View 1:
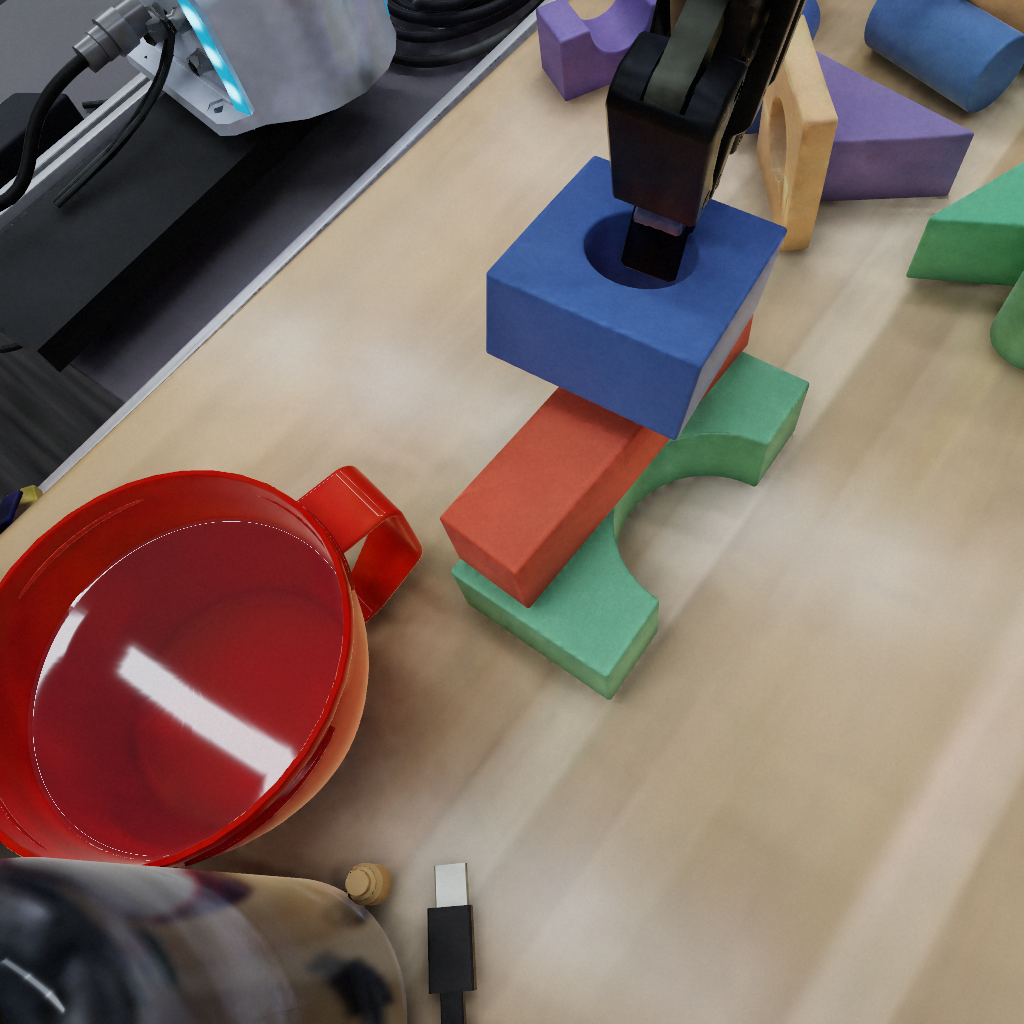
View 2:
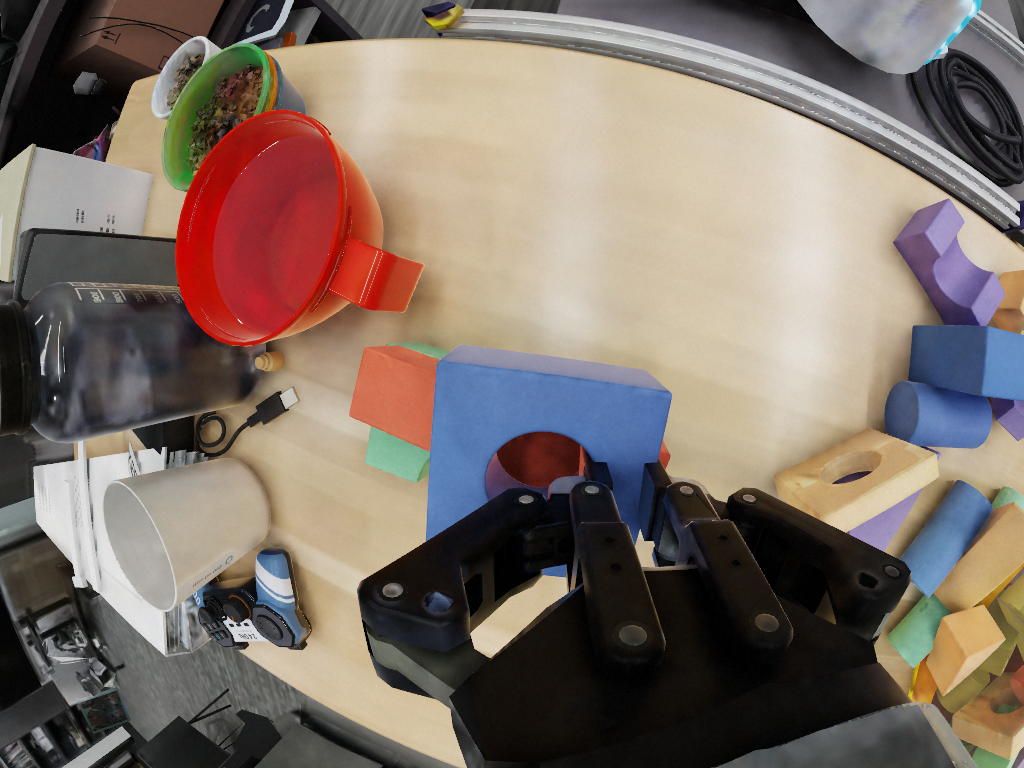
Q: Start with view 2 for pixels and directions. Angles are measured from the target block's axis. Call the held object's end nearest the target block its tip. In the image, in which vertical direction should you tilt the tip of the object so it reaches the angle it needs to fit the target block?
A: Down
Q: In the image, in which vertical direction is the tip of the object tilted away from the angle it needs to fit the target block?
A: Up
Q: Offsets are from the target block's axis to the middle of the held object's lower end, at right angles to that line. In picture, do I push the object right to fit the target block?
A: No
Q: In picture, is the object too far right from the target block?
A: Yes
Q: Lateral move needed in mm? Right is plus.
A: -21.8 mm
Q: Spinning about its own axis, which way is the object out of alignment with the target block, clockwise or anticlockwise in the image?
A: It's out anticlockwise.
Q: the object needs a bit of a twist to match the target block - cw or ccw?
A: cw
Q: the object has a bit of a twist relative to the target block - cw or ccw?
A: ccw
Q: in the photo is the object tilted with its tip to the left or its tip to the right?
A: left
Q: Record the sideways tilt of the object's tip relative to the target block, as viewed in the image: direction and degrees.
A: Left, 9.0°
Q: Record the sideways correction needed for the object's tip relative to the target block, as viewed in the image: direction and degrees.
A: Right, 9.0°
